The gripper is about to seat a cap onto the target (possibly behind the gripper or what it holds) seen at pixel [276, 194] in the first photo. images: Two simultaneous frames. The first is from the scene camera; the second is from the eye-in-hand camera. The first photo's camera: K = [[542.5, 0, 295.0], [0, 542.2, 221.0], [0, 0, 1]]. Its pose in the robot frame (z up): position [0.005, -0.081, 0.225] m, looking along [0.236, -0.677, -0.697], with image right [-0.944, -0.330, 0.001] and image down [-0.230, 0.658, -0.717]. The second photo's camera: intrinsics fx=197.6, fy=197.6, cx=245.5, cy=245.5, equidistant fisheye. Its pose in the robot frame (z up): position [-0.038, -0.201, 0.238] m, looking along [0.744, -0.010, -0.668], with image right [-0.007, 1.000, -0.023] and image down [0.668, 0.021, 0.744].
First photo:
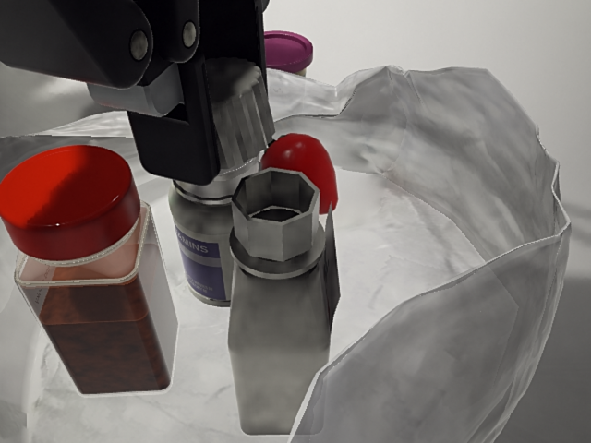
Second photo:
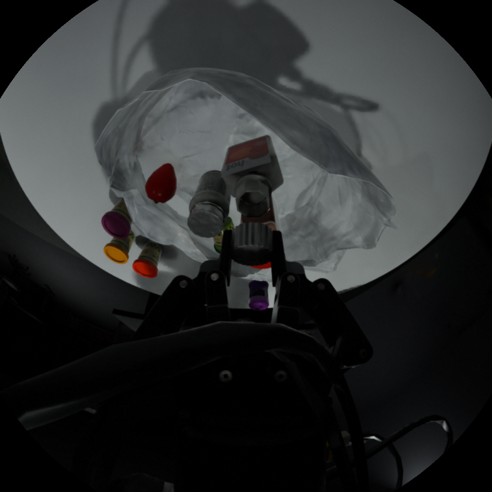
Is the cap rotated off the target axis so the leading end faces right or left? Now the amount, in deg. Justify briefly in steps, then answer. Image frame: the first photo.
Leading end at [220, 140]
10 mm back along its center line: [211, 110]
If it were straight, that would be at [217, 111]
The difference has a component of 6.1 px left
At about 3.55 px/mm, that's 6.1 / 3.55 = 1.7 mm
Its back end leans asin(1.7 / 10) = 10° that way, so its leading end points right
=> right, 10°

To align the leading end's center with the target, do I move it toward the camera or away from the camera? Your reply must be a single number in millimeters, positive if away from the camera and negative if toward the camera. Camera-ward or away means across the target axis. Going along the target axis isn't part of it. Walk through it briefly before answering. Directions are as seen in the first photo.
The first photo: leading end at [220, 140], target at [276, 194]
The second photo: leading end at [252, 235], target at [252, 204]
Let g be the gap along the axis, d the offset away from the first photo's camera, and s the offset to the right in the first photo
s ≈ -15.4 mm
In the first photo it looks 16.6 mm out along the axis: 0.75 g + 0.66 d + 0.04 s = 16.6
In the second photo it looks -0.5 mm across the axis (right is positive): -0.92 d - 0.4 s = -0.5
Solving: g = 16.6 mm, d = 7.2 mm
=> -7.2

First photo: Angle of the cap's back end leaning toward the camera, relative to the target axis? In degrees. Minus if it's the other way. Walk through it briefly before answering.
Leading end at [220, 140]
10 mm back along its center line: [211, 110]
If it were straight, that would be at [217, 111]
The difference has a component of 1.7 px away from the camera
At about 1.93 px/mm, that's 1.7 / 1.93 = 0.9 mm
Its back end leans asin(0.9 / 10) = 5° that way, so its leading end points toward the camera
=> -5
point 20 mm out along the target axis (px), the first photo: [274, 142]
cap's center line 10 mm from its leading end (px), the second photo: [252, 246]
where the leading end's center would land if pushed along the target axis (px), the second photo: [252, 220]
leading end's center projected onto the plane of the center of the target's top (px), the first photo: [225, 183]
